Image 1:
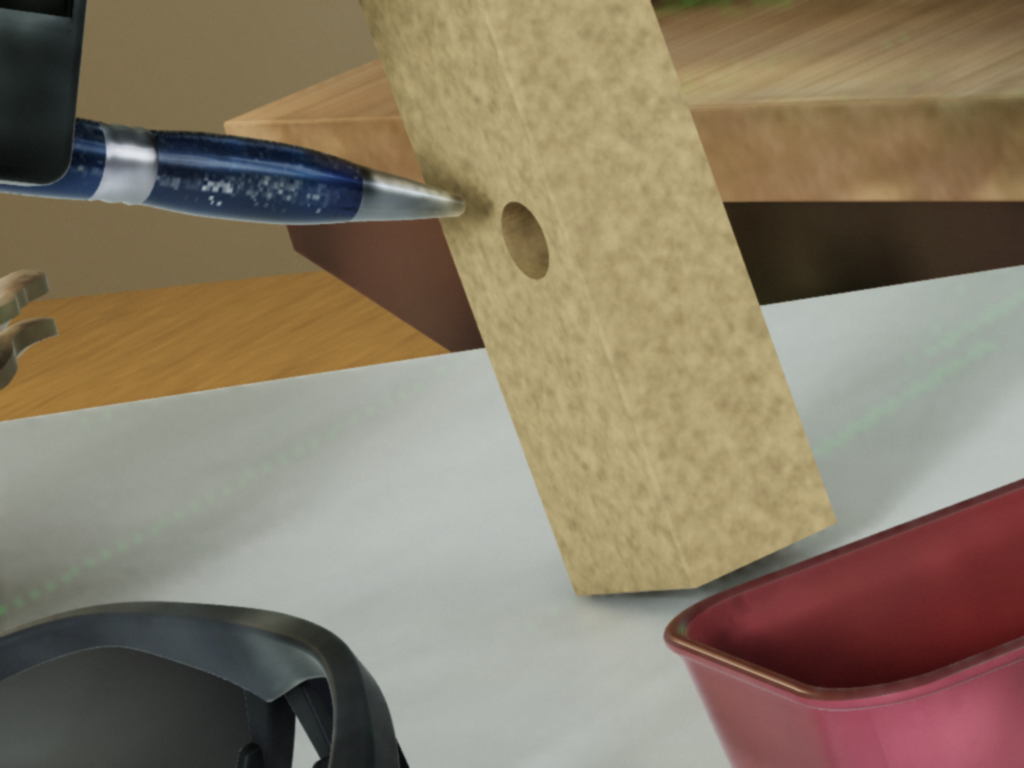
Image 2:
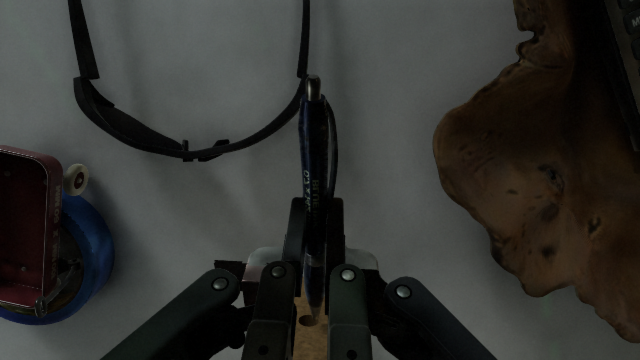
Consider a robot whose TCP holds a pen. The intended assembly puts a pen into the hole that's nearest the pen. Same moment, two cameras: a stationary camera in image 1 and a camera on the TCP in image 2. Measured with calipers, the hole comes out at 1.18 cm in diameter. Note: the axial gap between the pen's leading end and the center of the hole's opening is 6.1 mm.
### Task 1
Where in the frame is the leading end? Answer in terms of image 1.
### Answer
[461, 206]
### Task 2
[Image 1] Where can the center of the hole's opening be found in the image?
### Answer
[525, 240]
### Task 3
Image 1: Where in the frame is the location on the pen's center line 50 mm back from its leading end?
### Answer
[149, 167]
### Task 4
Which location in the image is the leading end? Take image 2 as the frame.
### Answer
[315, 318]
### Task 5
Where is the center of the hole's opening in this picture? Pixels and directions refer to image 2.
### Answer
[308, 320]
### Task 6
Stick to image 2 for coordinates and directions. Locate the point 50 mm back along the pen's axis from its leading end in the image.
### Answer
[315, 260]
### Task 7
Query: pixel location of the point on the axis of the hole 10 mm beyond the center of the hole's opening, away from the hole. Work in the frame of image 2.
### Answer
[309, 305]
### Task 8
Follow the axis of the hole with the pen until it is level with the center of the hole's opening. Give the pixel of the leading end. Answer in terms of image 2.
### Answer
[315, 328]
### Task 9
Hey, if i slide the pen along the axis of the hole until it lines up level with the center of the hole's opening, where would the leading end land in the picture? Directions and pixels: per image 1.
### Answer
[496, 192]
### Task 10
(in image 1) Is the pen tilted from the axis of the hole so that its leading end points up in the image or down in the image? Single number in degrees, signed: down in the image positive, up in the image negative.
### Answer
+24
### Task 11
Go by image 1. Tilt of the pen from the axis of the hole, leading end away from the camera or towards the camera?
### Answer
away
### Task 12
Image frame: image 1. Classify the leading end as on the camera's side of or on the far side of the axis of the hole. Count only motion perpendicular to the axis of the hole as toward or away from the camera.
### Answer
far side
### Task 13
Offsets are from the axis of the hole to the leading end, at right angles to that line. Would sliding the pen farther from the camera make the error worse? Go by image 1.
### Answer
Yes
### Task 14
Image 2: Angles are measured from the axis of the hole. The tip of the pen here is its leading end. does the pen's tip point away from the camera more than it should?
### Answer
yes
